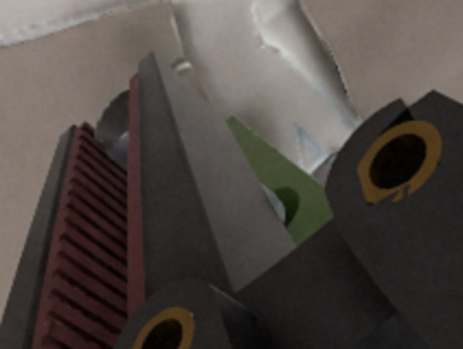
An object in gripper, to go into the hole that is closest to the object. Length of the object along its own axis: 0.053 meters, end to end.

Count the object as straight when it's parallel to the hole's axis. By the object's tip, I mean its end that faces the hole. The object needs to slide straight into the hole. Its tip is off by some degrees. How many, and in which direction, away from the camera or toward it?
14.6 degrees, away from the camera.
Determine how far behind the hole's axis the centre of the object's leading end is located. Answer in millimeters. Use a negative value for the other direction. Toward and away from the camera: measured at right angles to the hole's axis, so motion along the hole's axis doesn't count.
-4.6
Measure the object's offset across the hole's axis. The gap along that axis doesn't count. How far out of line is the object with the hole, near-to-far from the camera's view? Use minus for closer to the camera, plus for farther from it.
-4.6 mm
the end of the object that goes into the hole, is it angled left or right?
right
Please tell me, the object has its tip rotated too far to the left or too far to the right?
Too far to the right.
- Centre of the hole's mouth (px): [265, 217]
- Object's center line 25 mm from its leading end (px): [203, 181]
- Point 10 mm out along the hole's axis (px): [244, 194]
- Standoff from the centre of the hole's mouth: 2.2 mm
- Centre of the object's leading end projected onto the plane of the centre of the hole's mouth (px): [268, 227]
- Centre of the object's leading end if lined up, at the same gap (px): [261, 212]
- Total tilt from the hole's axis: 16.7 deg
